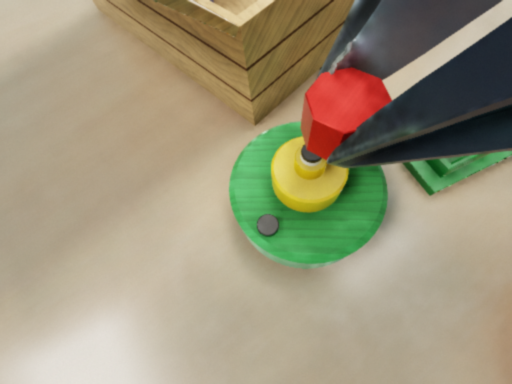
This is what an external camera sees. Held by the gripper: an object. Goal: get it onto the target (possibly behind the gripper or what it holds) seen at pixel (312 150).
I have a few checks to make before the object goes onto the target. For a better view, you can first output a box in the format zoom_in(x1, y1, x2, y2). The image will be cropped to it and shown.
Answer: zoom_in(270, 60, 390, 180)
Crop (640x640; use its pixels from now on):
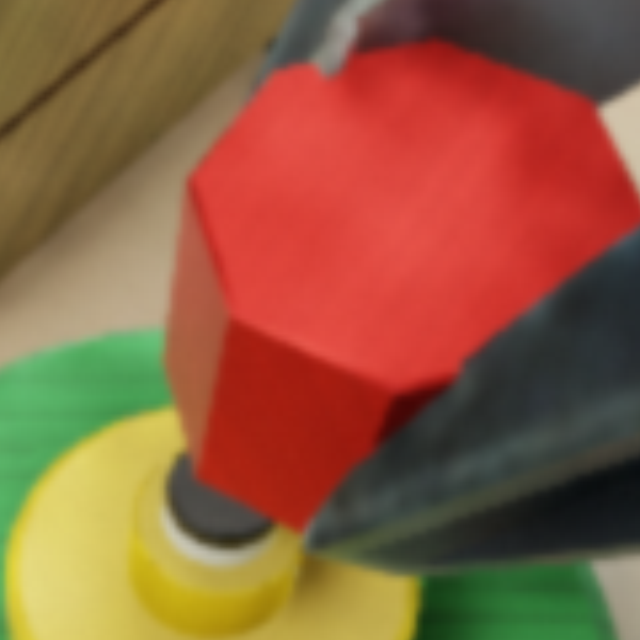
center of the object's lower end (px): (349, 391)
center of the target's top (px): (228, 484)
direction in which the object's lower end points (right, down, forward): [0.09, 0.38, 0.92]
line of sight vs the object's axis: 38°
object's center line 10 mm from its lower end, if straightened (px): (391, 269)
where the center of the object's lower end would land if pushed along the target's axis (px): (315, 488)
